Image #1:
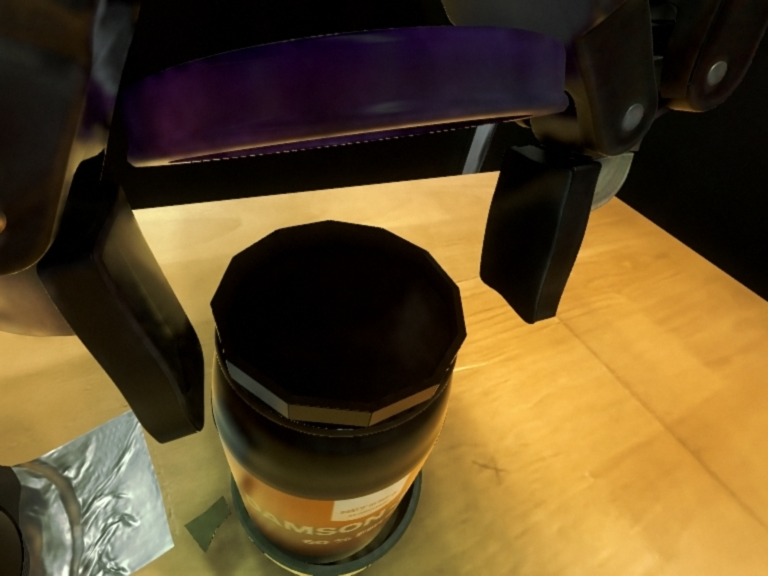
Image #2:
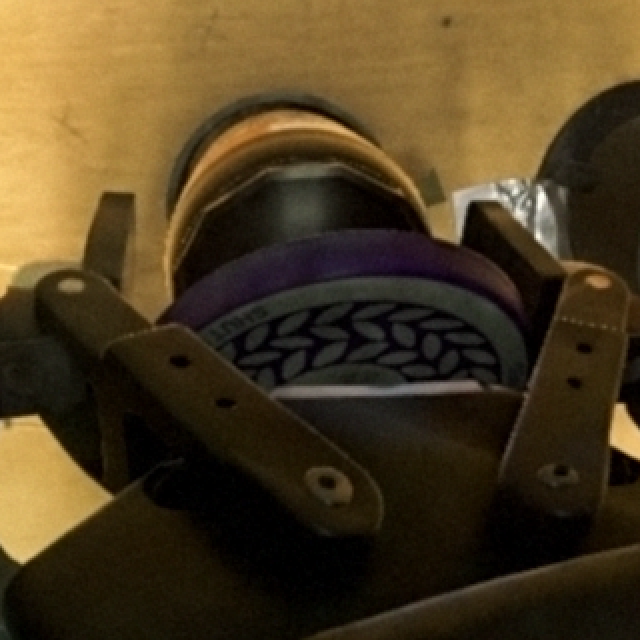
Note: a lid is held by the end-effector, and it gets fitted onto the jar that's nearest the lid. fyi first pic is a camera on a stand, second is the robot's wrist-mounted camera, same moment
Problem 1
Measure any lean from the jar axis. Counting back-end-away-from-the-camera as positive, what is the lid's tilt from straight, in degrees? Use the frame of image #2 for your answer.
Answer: 28.9 degrees
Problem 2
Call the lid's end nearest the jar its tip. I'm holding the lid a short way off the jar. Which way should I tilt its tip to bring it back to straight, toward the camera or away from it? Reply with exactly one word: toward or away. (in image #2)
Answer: away
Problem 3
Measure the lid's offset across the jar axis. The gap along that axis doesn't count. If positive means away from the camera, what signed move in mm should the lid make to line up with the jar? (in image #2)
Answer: -2.4 mm
